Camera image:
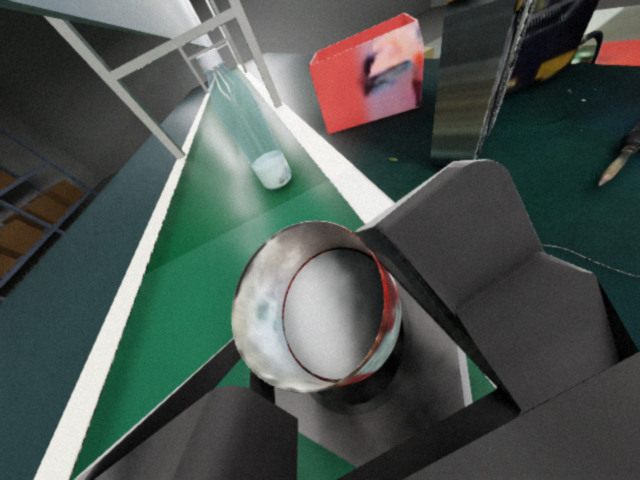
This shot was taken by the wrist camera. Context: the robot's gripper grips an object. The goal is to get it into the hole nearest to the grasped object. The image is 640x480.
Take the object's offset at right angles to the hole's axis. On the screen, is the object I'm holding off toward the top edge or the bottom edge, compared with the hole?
top
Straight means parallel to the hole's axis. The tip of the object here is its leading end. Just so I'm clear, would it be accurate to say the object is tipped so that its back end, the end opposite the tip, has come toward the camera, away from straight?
Yes
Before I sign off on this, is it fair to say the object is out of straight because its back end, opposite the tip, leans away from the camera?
No
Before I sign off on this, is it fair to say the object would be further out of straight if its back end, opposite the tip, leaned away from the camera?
No
